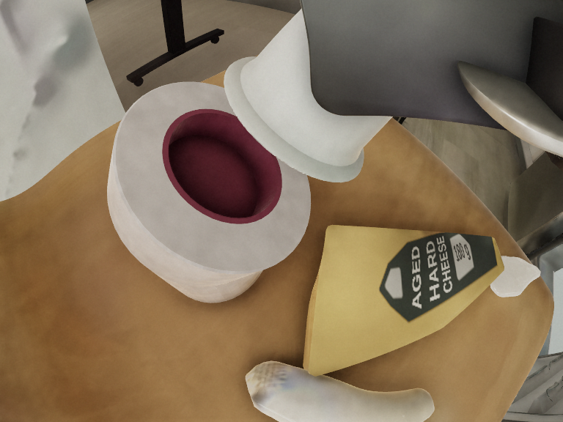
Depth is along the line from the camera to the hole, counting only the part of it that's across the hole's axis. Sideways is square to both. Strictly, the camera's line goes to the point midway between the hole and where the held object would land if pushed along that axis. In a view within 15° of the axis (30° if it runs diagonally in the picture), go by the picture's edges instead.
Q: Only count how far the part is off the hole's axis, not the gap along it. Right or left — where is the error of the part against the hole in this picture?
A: Right

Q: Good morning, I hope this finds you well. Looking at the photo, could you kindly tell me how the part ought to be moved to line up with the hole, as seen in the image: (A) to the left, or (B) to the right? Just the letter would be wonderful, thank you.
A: A

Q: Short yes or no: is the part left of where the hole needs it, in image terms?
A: No

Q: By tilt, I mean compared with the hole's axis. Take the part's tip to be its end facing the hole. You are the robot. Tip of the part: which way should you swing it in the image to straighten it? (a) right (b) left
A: b

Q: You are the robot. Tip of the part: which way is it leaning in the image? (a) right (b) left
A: a

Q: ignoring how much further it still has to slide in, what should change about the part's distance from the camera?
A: make it farther

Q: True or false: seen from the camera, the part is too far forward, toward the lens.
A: True

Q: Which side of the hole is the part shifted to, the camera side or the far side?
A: The camera side, 4 mm.
